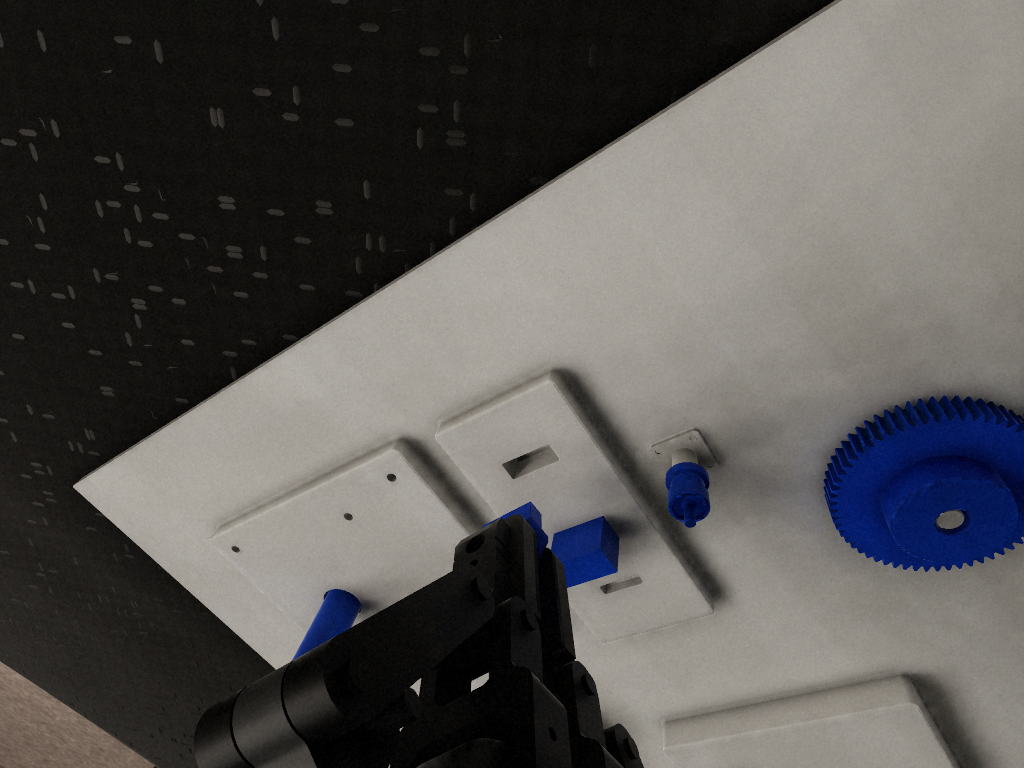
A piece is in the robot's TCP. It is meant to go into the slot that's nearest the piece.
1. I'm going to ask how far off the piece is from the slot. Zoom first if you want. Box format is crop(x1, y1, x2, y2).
crop(430, 400, 590, 560)
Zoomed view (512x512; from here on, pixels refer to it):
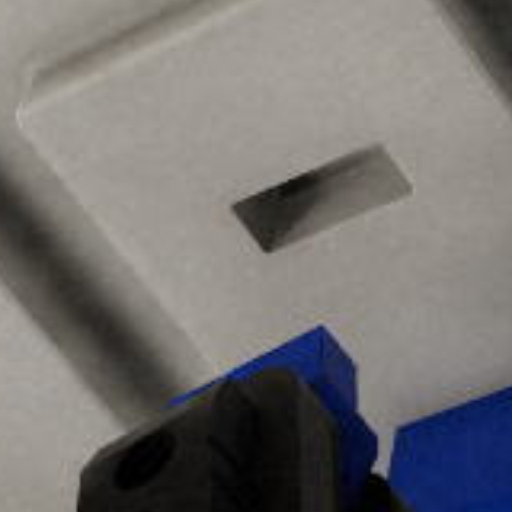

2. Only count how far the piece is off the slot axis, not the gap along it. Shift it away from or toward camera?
Toward

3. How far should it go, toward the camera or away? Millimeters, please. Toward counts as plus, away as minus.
+4.7 mm

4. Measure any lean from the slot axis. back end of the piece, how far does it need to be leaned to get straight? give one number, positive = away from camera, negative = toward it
+5°

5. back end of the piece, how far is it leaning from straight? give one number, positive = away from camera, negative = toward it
-5°

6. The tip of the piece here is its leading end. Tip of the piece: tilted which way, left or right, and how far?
8° to the left

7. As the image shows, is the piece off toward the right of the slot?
No

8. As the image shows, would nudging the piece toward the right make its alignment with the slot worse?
No
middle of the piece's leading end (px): [262, 385]
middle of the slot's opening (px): [321, 200]
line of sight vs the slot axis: 39°
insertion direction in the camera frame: [0.18, -0.51, 0.84]
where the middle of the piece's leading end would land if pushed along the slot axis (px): [303, 230]
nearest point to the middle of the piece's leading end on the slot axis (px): [282, 353]
